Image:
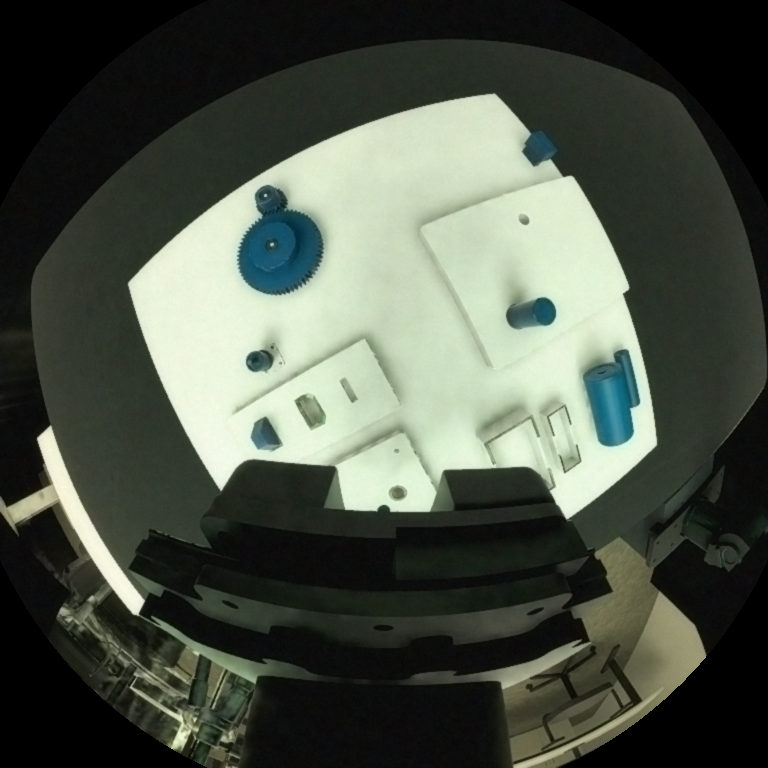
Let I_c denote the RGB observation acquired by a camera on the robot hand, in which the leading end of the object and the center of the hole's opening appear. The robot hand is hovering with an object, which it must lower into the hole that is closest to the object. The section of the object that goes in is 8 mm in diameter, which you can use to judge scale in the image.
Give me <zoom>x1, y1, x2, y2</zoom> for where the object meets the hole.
<zoom>340, 460, 440, 560</zoom>
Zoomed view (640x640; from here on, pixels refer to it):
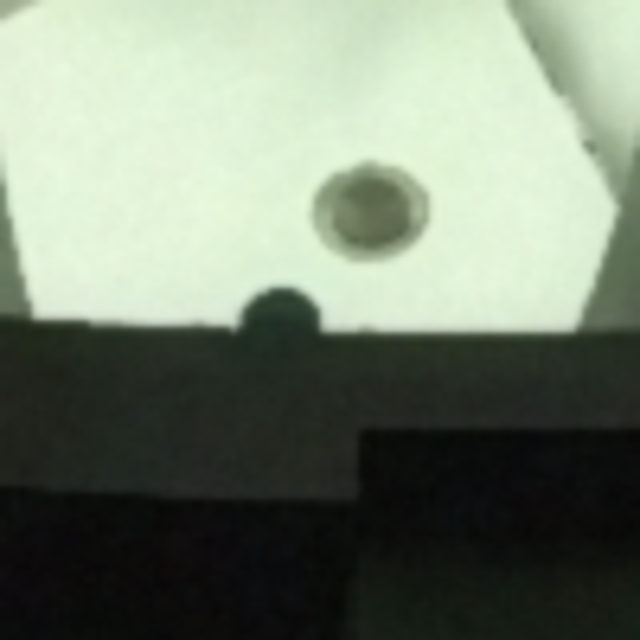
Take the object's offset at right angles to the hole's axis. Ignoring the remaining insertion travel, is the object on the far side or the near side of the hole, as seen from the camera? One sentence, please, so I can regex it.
It is on the near side.
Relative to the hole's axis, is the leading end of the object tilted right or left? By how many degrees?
Unclear from this view: somewhere between 20 degrees left and 24 degrees right. A closer look or another angle would help.
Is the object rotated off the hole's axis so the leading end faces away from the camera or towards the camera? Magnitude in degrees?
Can't tell exactly from this view: somewhere between 1 degree away and 45 degrees away. I'd look again from closer, or from another side.
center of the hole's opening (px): [372, 212]
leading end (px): [280, 322]
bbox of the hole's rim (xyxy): [332, 177, 413, 246]
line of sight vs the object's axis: 24 degrees
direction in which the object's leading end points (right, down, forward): [0.00, 0.02, 1.00]
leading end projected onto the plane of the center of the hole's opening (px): [278, 189]
